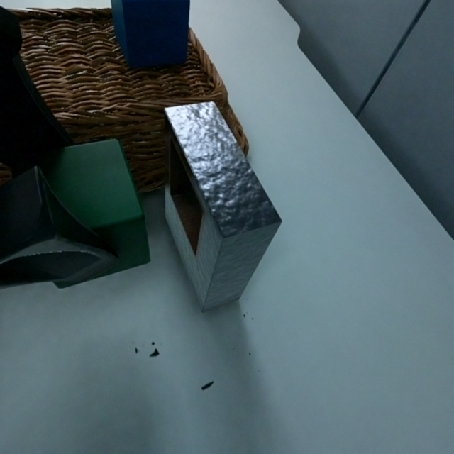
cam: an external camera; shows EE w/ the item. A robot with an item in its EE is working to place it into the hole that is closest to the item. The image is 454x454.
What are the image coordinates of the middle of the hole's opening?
(183, 200)
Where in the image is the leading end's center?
(136, 204)
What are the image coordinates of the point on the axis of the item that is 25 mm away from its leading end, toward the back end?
(87, 215)
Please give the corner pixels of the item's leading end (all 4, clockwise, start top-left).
(119, 136), (145, 217), (151, 263), (130, 194)
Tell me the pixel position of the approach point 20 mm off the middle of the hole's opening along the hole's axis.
(150, 208)
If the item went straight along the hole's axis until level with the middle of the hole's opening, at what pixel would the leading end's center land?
(186, 192)
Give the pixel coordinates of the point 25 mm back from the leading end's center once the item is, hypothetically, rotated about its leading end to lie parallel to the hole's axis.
(87, 215)
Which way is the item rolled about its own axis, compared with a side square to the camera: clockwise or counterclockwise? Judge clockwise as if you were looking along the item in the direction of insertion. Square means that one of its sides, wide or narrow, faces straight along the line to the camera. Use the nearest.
Counterclockwise
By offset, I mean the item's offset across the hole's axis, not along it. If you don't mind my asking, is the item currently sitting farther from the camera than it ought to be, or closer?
closer
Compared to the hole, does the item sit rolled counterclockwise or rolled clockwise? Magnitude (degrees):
Clockwise, 2°
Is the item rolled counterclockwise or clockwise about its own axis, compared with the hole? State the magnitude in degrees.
Clockwise, 2°
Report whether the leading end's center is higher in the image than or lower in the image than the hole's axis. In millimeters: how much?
Higher, 4.3 mm
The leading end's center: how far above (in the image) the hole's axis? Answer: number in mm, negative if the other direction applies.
4.3
